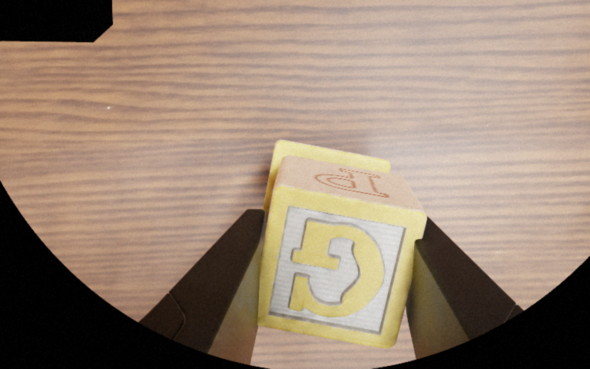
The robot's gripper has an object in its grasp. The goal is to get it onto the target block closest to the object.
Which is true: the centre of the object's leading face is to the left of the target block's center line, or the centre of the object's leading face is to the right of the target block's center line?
Right
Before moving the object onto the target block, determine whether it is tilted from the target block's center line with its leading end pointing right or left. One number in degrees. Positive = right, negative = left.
1
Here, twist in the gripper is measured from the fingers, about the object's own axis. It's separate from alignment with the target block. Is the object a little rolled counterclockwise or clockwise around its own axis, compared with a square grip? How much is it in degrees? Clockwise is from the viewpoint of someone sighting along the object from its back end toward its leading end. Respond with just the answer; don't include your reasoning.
Clockwise, 9 degrees
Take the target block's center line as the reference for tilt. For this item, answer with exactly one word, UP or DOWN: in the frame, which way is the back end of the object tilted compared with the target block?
DOWN
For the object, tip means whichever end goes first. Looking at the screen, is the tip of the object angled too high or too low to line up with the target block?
Too high
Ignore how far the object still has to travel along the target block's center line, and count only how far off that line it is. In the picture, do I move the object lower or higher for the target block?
Move it higher in the picture.
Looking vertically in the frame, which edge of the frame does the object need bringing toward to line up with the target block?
The top edge
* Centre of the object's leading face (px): [332, 223]
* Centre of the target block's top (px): [322, 207]
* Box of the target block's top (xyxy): [253, 137, 393, 277]
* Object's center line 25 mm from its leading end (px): [335, 261]
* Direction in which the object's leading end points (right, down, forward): [0.03, -0.24, 0.97]
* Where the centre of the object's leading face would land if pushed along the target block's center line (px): [331, 221]
